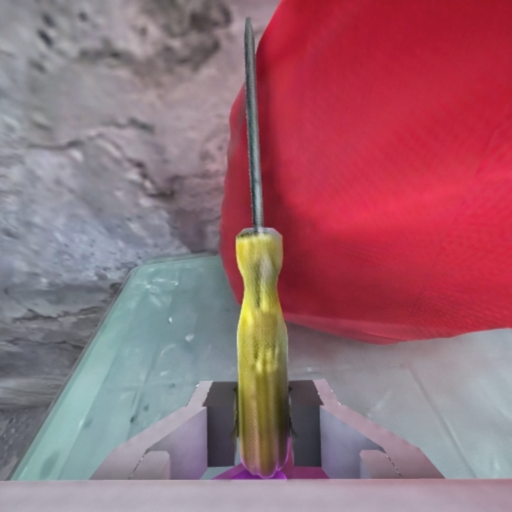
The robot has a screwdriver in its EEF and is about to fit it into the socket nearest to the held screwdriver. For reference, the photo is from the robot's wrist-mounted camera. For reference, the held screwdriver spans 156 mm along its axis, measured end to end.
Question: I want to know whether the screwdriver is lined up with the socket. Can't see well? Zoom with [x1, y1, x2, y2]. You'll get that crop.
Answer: [50, 212, 350, 512]
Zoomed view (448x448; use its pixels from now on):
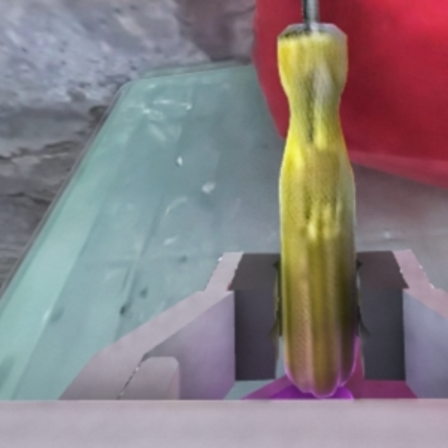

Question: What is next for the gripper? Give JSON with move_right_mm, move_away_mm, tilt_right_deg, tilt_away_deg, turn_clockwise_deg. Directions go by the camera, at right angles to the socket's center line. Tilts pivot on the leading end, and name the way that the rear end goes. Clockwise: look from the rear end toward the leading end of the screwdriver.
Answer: {"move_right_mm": -3.9, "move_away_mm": -6.0, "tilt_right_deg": -4, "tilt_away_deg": 21, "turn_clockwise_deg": 0}
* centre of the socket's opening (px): (306, 409)
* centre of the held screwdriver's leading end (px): (319, 370)
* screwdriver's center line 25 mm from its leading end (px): (316, 267)
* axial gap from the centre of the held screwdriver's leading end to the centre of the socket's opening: 4 mm
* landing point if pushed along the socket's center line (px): (321, 390)
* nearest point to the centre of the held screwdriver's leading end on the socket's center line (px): (304, 387)
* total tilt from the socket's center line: 22 degrees
